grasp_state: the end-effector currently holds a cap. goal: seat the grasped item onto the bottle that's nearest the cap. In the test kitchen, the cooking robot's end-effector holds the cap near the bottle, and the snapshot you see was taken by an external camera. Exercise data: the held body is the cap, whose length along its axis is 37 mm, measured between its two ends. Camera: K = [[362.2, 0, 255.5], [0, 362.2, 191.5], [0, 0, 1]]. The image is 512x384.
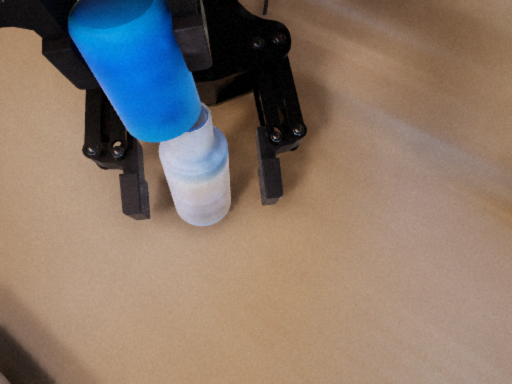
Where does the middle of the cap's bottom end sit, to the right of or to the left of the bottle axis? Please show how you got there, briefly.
Bottom at (162, 111), bottle at (187, 116)
Gap along the axis ≈ 3.4 mm
Pushed straight on, it lands at (164, 118)
Its miss has a component of 23.4 px to the left
Scale that way ≈ 2.97 px/mm
Offset = 23.4 / 2.97 = 7.9 mm
Final answer: left
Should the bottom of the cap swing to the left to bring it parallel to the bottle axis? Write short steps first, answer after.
Bottom at (162, 111)
30 mm back along its center line: (126, 30)
If it were straight, that would be at (141, 29)
The difference has a component of 15.0 px to the left
At about 3.93 px/mm, that's 15.0 / 3.93 = 3.8 mm
Its upper end leans asin(3.8 / 30) = 7° that way, so its bottom points to the right
Final answer: yes
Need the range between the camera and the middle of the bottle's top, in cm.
12.9 cm
